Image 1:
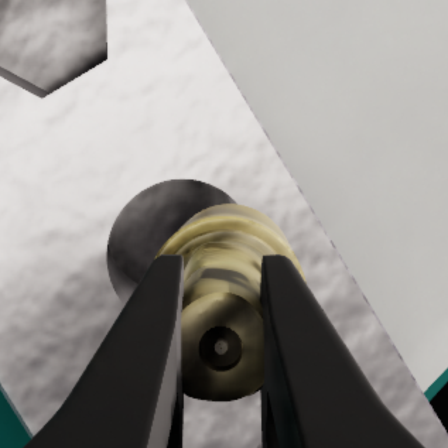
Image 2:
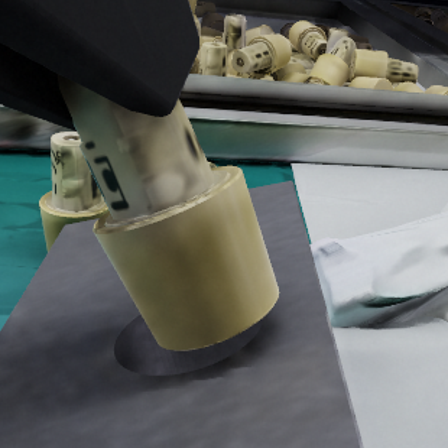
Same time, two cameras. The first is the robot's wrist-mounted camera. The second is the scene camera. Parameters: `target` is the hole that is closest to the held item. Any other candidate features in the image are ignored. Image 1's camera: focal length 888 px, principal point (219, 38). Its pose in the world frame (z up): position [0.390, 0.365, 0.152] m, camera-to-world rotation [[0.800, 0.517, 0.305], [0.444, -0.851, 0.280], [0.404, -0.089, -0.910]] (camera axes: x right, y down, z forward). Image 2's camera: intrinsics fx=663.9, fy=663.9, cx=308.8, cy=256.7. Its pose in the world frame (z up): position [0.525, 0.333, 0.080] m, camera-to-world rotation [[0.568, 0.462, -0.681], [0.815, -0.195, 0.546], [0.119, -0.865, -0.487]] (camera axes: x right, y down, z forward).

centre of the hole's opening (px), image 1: (182, 254)
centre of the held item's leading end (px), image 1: (231, 266)
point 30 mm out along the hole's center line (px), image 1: (202, 305)
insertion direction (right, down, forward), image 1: [-0.13, 0.03, 0.99]
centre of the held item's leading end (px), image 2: (218, 314)
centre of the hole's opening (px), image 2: (189, 328)
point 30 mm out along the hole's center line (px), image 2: (137, 148)
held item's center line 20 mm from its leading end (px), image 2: (166, 193)
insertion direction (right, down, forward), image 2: [0.17, 0.89, 0.43]
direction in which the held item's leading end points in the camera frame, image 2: [0.32, 0.88, 0.34]
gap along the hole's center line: 4.1 mm
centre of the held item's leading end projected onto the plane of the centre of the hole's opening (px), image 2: (224, 337)
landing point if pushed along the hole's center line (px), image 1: (227, 261)

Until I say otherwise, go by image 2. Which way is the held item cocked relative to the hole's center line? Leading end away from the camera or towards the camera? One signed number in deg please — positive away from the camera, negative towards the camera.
-7

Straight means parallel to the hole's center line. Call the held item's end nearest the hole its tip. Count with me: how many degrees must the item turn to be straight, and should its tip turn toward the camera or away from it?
7 degrees, away from the camera.

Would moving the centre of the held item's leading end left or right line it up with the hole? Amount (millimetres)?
4.8 mm left

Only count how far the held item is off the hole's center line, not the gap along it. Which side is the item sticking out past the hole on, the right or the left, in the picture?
right

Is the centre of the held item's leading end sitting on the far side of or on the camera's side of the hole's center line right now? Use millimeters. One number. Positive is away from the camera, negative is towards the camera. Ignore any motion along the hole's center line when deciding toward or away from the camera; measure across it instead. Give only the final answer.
-5.8

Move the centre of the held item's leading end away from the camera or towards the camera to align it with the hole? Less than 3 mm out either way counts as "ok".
away

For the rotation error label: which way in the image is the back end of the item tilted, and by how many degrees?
Left, 8°

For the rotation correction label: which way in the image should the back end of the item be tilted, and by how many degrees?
Right, 8°
